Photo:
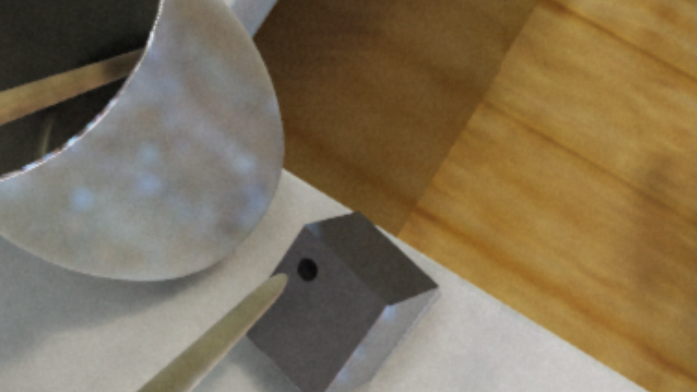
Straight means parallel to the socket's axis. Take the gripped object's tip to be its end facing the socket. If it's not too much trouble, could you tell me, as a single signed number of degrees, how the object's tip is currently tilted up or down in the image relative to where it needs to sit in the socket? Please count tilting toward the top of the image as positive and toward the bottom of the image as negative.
+6°
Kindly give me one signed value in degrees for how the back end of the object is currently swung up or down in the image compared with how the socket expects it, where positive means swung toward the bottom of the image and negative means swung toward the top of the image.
+6°
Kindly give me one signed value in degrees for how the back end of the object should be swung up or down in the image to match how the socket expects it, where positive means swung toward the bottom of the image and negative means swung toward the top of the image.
-6°
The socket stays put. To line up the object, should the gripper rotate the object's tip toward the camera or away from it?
Rotate the tip 23° toward the camera.
